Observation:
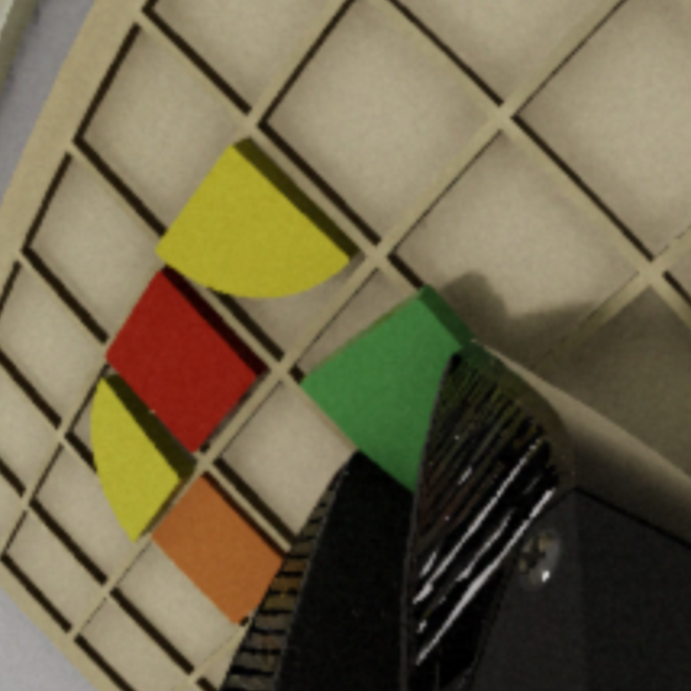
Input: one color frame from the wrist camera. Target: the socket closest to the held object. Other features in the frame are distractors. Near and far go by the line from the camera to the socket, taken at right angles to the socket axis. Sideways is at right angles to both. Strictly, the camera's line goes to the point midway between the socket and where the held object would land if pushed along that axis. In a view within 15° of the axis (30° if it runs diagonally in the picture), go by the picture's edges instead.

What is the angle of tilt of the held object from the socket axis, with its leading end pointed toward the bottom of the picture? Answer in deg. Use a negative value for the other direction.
-11

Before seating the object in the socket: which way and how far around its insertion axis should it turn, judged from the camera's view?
counterclockwise 10°

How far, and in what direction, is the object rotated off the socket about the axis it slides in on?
10 degrees clockwise

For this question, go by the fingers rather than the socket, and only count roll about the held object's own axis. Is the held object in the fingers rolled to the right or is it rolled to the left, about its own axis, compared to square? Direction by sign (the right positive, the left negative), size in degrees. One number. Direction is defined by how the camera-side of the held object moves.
10

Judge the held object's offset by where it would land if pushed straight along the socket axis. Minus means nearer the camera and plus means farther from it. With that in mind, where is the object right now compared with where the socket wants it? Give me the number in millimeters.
-8.2 mm
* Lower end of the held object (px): (423,390)
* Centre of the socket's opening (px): (388,382)
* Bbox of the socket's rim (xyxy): [285, 265, 503, 488]
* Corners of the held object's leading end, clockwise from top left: (309,368), (428,282), (543,415), (419,483)
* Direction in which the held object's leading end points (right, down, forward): [0.25, -0.59, 0.77]
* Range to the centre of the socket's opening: 15.0 cm
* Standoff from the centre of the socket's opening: 5.7 mm
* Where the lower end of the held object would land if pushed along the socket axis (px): (438,376)
